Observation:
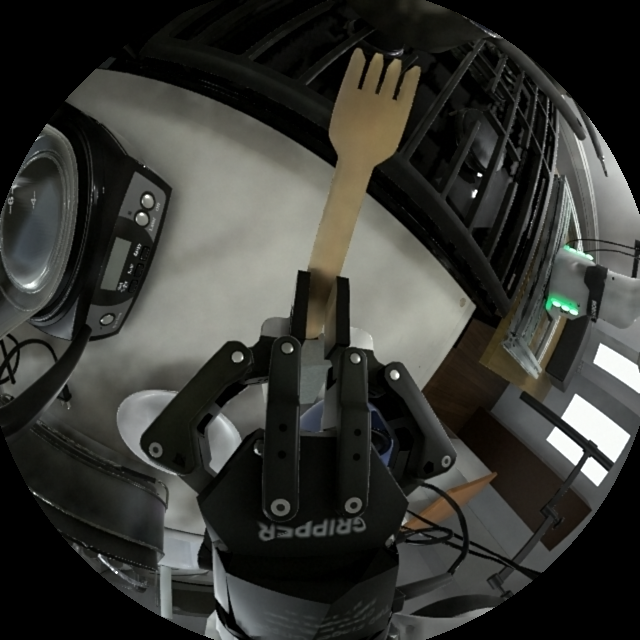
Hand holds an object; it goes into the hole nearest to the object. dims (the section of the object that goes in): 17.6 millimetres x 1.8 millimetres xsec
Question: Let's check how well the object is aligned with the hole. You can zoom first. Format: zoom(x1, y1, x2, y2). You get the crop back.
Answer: zoom(240, 270, 340, 370)
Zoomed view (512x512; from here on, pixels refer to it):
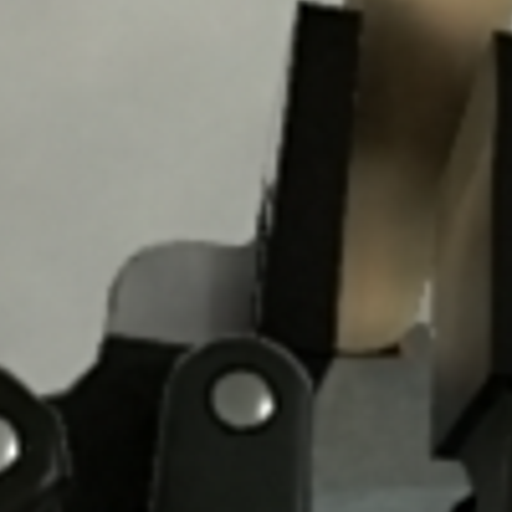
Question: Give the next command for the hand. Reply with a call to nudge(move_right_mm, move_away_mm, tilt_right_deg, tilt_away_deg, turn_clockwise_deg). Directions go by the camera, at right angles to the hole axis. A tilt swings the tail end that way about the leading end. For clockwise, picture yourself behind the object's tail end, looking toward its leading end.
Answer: nudge(0.0, -0.2, 1, 1, -20)
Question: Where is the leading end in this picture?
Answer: (334,344)
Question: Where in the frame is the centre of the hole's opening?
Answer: (333,349)
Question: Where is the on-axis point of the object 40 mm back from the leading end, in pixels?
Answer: (402,103)
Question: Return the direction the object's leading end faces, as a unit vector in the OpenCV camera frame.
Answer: [-0.23, 0.69, 0.68]
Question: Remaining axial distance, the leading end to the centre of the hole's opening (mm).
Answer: 1 mm
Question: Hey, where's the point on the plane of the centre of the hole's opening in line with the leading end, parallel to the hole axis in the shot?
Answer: (333,348)
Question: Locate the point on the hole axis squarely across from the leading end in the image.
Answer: (334,345)
